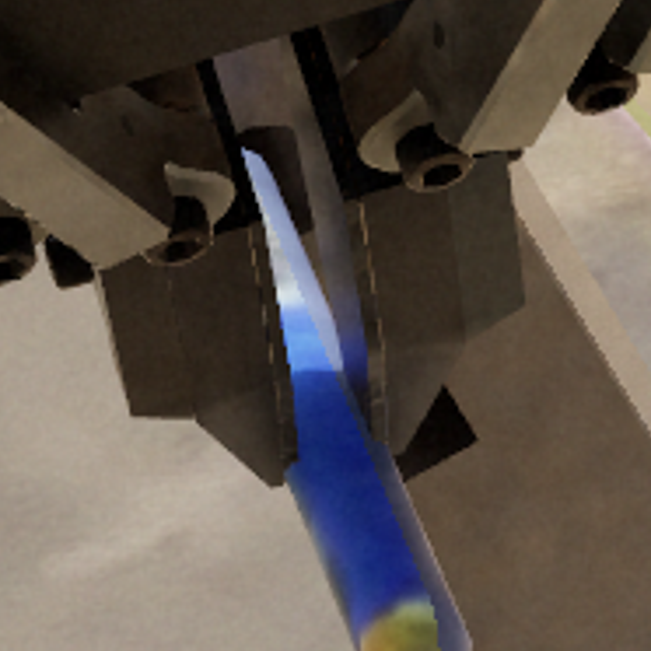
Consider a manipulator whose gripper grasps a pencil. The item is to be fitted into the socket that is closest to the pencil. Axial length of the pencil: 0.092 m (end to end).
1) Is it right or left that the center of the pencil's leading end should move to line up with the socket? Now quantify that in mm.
right, 3.1 mm
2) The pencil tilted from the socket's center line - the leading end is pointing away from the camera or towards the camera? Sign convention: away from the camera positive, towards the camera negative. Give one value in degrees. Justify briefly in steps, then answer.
If it were straight, the pencil would be seen about 33° from end-on
It's seen about 28° from end-on
Its tail end leans 33 - 28 = 5° towards the camera, so its leading end points away from the camera
Answer: 5
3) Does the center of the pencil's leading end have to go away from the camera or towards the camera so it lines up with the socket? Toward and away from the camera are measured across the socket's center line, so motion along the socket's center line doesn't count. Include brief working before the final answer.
Leading end at (224, 191), socket at (263, 188)
Gap along the axis ≈ 3.8 mm
Pushed straight in, it lands at (215, 168)
Its miss has a component of 37.0 px towards the camera
Scale that way ≈ 10.15 px/mm
Offset = 37.0 / 10.15 = 3.6 mm
Answer: away
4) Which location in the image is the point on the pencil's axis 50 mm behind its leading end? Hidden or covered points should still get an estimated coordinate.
(339, 469)
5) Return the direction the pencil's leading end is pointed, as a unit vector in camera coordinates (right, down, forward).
[-0.19, -0.47, 0.86]
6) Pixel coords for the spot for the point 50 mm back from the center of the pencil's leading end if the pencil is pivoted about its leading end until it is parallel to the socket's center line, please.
(356, 511)
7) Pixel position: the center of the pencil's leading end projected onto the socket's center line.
(273, 211)
